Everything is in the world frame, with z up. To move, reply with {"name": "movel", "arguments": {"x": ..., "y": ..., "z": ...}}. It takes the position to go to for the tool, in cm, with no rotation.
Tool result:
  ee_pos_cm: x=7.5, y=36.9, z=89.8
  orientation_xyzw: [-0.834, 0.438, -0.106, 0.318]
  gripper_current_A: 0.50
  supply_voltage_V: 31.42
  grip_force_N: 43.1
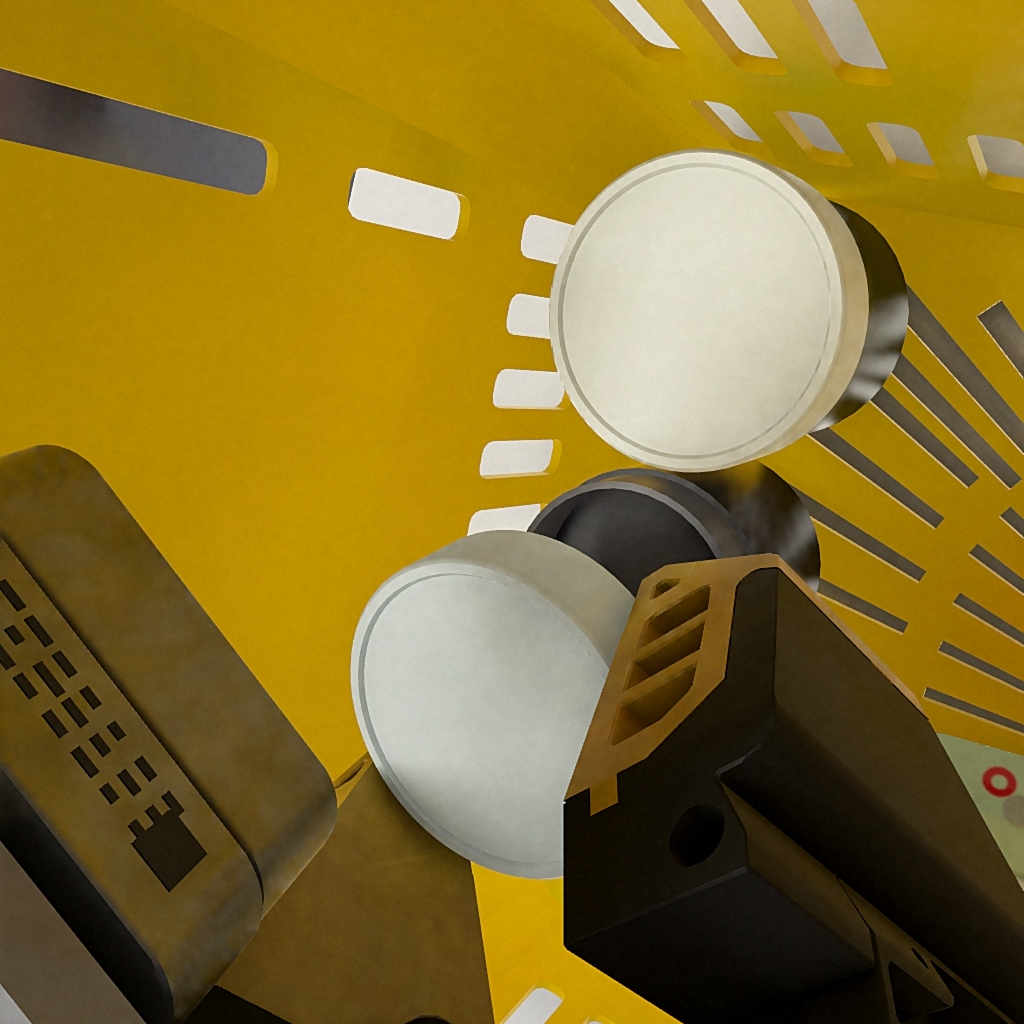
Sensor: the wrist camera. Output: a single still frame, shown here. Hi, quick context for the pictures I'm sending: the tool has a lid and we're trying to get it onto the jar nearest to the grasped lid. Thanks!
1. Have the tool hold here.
{"name": "movel", "arguments": {"x": 7.5, "y": 36.9, "z": 89.8}}
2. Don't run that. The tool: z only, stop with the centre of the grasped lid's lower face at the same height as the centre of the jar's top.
{"name": "movel", "arguments": {"x": 7.5, "y": 36.9, "z": 86.4}}
